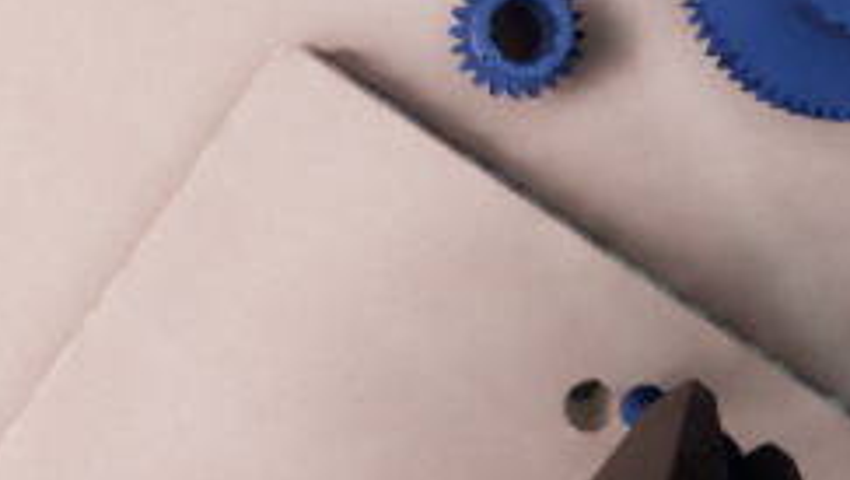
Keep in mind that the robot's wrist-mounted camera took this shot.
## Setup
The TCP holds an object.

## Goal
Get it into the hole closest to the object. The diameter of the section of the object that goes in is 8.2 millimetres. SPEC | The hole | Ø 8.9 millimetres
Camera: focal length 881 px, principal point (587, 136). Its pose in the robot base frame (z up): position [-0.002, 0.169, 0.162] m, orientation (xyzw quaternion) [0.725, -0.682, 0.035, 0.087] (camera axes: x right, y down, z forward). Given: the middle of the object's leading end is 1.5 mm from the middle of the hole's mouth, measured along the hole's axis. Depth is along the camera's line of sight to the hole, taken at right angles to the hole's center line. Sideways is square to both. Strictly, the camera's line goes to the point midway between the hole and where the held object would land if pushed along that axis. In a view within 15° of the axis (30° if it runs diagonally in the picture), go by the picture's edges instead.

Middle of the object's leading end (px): (642, 406)
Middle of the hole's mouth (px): (591, 406)
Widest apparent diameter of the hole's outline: 54 px
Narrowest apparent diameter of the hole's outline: 50 px
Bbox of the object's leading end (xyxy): [619, 382, 665, 430]
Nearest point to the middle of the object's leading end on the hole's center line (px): (592, 409)
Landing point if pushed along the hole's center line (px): (640, 403)

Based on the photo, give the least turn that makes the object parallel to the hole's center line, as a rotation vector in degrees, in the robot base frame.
[-4, -3, 0]

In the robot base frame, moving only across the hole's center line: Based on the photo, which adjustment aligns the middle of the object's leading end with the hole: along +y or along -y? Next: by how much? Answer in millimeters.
+y, 8.6 mm

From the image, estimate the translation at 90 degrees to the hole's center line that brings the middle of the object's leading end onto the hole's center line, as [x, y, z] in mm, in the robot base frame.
[-0.6, 8.6, 0.0]

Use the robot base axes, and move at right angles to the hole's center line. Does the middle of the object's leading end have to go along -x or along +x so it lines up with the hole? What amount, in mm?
-x, 0.6 mm

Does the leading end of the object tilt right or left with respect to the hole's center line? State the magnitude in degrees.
Hard to tell from this view: somewhere between 23 deg left and 17 deg right. I'd look again from closer, or from another side.

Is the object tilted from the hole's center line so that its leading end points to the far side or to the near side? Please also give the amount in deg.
Can't tell exactly from this view: somewhere between 32 deg to the near side and 8 deg to the far side. I'd look again from closer, or from another side.

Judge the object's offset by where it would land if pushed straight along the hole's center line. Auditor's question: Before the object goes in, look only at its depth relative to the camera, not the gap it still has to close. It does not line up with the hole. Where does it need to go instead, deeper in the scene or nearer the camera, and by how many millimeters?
Nearer the camera, 4.0 mm

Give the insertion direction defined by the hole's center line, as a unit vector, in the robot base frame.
[0.00, 0.00, -1.00]
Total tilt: 5 deg
